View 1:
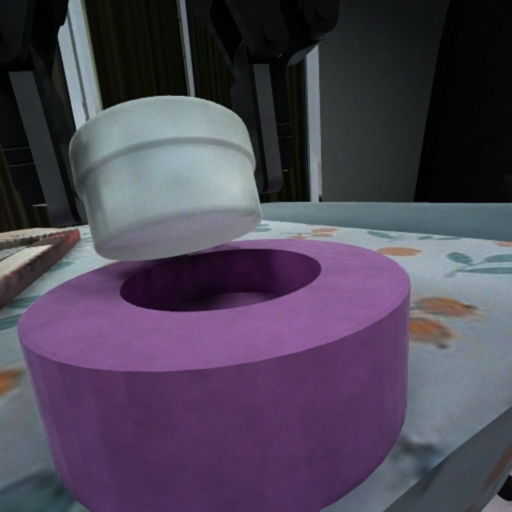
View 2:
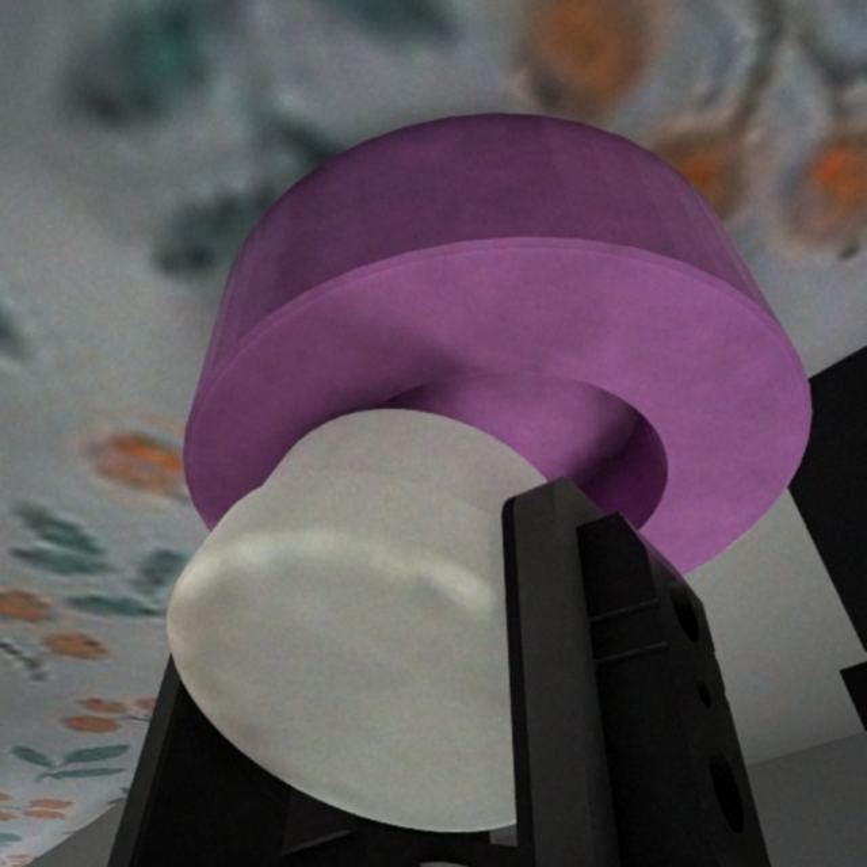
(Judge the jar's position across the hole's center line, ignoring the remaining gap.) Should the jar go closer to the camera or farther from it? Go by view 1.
Closer
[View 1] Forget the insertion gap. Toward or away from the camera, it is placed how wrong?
Too far away from the camera
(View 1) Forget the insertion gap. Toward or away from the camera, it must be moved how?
Toward the camera
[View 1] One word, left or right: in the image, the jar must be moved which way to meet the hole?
right
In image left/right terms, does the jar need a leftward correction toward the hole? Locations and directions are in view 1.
No
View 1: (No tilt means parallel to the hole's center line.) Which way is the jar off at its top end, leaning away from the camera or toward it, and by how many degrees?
Away from the camera, 20°
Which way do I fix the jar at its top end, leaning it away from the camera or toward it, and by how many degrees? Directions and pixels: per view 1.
Toward the camera, 20°
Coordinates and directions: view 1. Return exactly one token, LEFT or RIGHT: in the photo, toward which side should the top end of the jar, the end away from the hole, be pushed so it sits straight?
RIGHT
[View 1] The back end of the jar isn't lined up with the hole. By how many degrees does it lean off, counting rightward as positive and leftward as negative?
-6°
